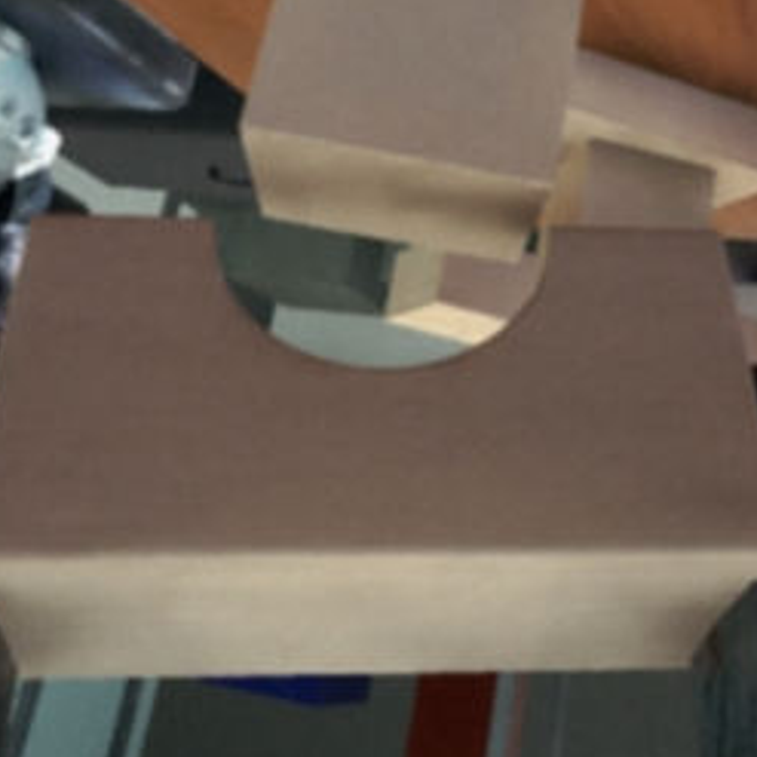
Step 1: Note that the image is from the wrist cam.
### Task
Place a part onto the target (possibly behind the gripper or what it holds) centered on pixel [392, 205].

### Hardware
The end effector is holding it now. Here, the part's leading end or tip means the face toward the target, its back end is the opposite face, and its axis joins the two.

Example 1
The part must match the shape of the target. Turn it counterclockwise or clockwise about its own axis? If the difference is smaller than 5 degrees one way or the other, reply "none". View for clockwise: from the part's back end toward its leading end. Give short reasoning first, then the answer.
Across its leading end, its midline runs from (51, 296) to (686, 307)
Matched to the target, that would run from (52, 296) to (686, 306)
So it's rolled about 0°
Final answer: none
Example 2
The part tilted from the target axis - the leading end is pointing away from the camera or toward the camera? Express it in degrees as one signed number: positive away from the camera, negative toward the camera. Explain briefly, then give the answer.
If it were straight, the part would be seen about 79° from end-on
It's seen about 61° from end-on
Its back end leans 79 - 61 = 18° toward the camera, so its leading end points away from the camera
Final answer: 18
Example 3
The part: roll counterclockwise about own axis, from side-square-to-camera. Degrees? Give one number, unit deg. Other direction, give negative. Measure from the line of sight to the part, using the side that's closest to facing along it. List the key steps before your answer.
Across its leading end, its midline runs from (51, 296) to (686, 307)
Square to the camera, that would run from (54, 303) to (689, 300)
So it's rolled about 2° clockwise
Final answer: -2
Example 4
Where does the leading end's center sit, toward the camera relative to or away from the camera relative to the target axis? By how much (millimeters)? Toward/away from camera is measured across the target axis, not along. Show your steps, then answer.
Leading end at (377, 302), target at (392, 205)
Gap along the axis ≈ 9.6 mm
Pushed straight on, it lands at (397, 206)
Its miss has a component of 0.5 px toward the camera
Scale that way ≈ 2.76 px/mm
Offset = 0.5 / 2.76 = 0.2 mm
Final answer: toward, 0.2 mm
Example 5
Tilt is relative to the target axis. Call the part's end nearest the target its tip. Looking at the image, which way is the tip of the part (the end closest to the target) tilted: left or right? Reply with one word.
left
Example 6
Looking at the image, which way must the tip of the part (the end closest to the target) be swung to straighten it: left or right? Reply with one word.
right
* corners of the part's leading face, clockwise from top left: (27, 209), (724, 226), (655, 375), (72, 369)
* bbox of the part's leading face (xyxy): [27, 209, 724, 375]
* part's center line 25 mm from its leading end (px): (374, 575)
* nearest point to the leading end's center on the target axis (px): (372, 301)
